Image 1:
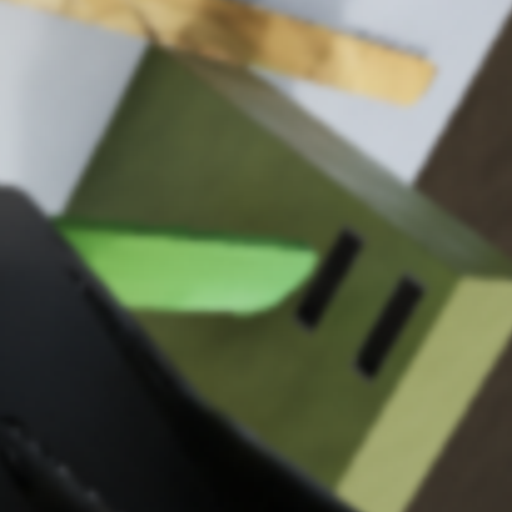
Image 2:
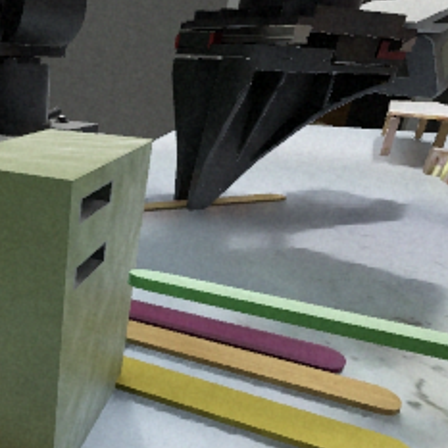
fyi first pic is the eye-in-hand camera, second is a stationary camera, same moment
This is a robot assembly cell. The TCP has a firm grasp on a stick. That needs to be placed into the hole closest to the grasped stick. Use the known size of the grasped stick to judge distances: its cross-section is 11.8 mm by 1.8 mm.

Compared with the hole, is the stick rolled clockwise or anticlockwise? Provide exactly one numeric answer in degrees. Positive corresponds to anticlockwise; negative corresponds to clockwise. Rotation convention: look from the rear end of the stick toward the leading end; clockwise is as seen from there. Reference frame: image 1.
-16
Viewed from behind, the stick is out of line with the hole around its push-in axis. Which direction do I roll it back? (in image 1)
Counterclockwise
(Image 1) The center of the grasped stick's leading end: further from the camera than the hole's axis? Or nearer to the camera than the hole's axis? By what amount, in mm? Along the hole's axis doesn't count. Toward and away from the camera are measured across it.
further, 0.7 mm
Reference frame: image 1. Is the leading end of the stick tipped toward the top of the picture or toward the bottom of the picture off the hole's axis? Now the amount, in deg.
down, 1°
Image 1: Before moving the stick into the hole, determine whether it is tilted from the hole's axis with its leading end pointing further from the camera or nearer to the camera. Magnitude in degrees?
further, 1°
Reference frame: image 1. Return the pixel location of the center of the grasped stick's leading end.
(295, 278)
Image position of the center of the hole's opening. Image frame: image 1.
(328, 279)
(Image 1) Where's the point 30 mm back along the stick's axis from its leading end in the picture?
(151, 267)
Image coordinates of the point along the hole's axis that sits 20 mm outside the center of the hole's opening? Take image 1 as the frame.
(239, 275)
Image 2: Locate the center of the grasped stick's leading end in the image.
(130, 275)
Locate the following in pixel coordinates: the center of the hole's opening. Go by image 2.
(91, 264)
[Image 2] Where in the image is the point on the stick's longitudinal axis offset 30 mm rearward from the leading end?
(343, 322)
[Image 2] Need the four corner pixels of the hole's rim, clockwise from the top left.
(76, 268), (105, 242), (103, 260), (74, 289)
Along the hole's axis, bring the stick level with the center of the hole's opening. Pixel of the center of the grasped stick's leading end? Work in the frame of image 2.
(91, 266)
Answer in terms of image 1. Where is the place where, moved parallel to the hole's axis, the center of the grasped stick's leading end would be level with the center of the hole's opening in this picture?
(323, 279)
